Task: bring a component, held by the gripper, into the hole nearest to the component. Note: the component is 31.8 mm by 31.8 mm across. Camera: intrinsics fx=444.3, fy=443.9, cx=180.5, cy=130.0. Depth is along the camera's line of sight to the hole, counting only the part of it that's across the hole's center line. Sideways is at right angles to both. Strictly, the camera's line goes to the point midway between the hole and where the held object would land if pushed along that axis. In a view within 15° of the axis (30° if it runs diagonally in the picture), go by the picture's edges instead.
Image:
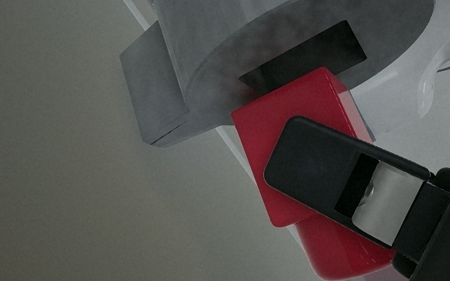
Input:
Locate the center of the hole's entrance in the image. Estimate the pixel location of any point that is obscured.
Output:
[305, 68]
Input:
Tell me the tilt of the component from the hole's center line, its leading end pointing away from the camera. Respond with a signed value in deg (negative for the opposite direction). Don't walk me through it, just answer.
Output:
-4
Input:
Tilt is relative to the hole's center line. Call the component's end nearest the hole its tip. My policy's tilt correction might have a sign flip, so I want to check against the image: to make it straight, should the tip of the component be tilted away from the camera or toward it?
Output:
The tip should be tilted away from the camera.
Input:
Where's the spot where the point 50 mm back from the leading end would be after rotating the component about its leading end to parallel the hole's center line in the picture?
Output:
[354, 249]
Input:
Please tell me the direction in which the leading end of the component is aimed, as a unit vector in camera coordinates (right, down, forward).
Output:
[-0.30, -0.90, 0.30]
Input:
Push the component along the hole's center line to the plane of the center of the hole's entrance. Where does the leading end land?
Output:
[286, 89]
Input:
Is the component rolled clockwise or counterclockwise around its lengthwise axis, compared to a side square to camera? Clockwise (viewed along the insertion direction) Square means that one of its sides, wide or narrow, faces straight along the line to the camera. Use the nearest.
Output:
Counterclockwise
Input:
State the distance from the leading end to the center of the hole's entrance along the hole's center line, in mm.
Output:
4.0 mm
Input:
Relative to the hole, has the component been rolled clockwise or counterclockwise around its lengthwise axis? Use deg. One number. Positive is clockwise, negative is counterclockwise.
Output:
-1
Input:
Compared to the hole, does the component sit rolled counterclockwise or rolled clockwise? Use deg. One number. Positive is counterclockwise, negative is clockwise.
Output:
1
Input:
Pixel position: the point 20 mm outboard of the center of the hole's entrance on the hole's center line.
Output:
[331, 125]
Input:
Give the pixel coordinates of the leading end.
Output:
[290, 99]
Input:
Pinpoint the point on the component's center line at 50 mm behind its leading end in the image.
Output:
[353, 249]
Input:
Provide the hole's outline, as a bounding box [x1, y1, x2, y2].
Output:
[236, 18, 367, 104]
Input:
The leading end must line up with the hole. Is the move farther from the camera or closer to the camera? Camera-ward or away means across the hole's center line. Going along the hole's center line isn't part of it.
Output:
Closer
